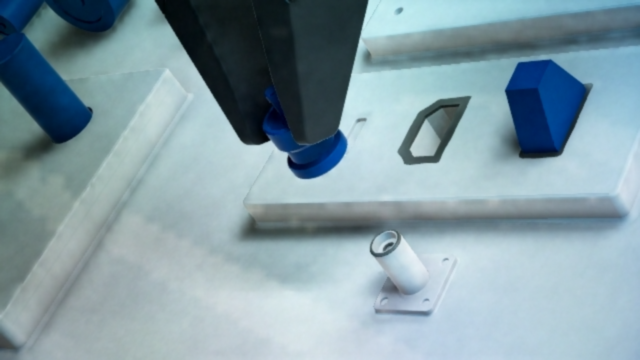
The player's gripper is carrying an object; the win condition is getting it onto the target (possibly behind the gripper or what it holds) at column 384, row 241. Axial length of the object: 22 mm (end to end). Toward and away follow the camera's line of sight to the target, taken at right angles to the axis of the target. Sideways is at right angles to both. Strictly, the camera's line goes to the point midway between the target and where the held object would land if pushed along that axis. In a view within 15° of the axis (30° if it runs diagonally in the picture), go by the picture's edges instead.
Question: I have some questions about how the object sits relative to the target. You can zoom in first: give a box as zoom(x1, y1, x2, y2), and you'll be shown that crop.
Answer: zoom(200, 70, 470, 340)
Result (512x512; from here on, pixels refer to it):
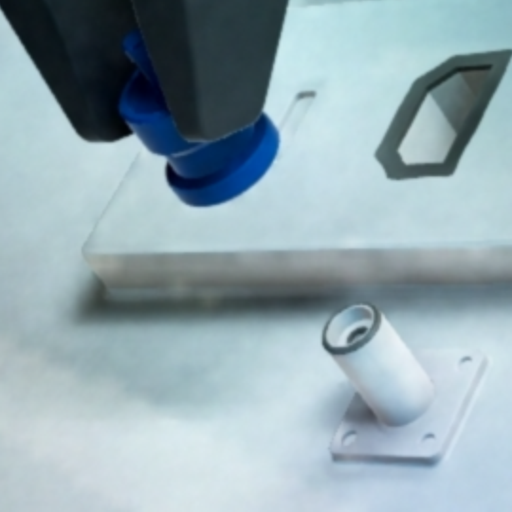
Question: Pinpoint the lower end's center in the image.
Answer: [229, 165]
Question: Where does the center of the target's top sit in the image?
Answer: [349, 325]
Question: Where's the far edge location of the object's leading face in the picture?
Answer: [210, 139]
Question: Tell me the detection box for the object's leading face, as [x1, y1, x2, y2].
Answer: [177, 121, 282, 209]
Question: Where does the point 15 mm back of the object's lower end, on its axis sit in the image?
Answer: [165, 79]
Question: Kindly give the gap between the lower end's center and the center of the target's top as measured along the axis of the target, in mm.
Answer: 26.2 mm
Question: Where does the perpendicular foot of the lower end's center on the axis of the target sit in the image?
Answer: [244, 184]
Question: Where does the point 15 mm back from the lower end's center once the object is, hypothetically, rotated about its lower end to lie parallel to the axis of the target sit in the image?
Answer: [165, 79]
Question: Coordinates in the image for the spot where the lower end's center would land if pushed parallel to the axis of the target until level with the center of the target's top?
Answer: [333, 305]
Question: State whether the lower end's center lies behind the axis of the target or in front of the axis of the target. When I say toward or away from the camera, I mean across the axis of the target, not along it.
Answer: Behind
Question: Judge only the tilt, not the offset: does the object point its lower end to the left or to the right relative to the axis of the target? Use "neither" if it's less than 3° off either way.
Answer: neither
